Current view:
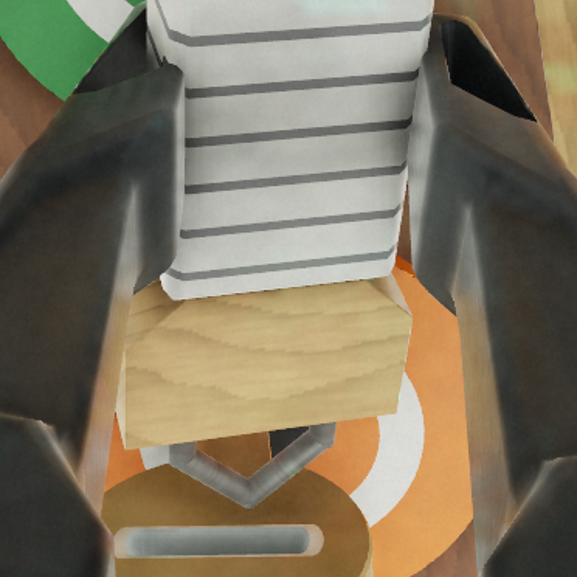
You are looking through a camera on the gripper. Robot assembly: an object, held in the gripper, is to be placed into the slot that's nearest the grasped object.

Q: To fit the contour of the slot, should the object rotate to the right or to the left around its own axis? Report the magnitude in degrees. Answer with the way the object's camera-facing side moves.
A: left, 16°

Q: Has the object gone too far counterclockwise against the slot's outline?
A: Yes

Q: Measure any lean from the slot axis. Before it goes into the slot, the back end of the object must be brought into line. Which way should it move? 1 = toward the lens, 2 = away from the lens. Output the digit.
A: 2

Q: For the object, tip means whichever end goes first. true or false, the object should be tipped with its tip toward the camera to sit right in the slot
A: true

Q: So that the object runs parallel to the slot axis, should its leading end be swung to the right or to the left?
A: right

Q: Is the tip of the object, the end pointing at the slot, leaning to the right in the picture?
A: No

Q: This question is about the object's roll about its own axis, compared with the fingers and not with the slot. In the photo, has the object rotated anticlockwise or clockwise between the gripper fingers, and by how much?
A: It has rotated 16° anticlockwise between the fingers.

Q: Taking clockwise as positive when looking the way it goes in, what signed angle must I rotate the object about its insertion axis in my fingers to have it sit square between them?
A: 16°

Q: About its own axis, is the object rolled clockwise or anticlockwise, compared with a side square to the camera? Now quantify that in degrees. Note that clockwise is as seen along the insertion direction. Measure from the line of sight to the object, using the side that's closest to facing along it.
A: anticlockwise, 17°

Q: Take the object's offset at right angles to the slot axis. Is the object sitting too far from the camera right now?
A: Yes

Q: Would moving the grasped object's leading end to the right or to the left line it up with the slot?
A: left

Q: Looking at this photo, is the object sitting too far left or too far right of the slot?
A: It's sitting too far right.
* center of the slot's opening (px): [217, 541]
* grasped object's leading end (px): [248, 503]
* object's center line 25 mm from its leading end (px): [260, 342]
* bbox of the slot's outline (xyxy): [125, 526, 310, 556]
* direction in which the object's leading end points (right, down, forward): [-0.07, 0.77, 0.63]
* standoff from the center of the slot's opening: 0.2 cm
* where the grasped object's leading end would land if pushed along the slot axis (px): [248, 519]
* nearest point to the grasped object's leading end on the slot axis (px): [216, 525]
